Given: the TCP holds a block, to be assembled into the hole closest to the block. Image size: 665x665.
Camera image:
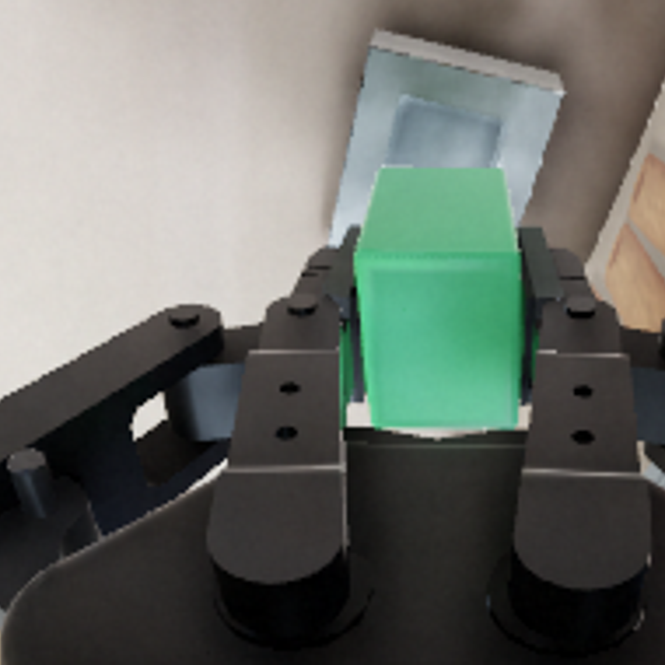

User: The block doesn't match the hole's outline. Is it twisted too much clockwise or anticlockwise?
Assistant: anticlockwise

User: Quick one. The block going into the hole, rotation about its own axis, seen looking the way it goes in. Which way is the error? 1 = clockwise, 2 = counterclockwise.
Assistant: 2

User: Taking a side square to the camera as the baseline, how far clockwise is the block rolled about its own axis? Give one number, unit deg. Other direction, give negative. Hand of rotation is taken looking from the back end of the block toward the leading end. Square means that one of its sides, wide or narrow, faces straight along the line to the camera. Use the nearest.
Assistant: -3

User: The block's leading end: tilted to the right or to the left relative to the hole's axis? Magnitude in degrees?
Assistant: 0 deg

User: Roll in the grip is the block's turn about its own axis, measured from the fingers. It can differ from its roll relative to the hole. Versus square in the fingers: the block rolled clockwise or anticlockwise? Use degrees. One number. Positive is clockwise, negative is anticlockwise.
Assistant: -2

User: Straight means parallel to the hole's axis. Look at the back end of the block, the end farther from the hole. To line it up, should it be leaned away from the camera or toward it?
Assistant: Away

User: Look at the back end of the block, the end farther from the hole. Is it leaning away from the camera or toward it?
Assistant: Toward it

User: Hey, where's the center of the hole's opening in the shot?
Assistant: [438, 176]

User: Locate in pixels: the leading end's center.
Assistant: [444, 246]

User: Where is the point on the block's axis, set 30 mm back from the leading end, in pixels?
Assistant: [442, 320]

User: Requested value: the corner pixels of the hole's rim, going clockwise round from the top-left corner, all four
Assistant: [400, 94], [513, 120], [472, 249], [368, 226]

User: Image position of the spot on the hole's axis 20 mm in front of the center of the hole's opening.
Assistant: [436, 214]

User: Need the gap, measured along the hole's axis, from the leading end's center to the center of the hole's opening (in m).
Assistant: 0.033 m

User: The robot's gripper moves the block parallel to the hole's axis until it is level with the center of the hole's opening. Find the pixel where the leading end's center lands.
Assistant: [446, 176]
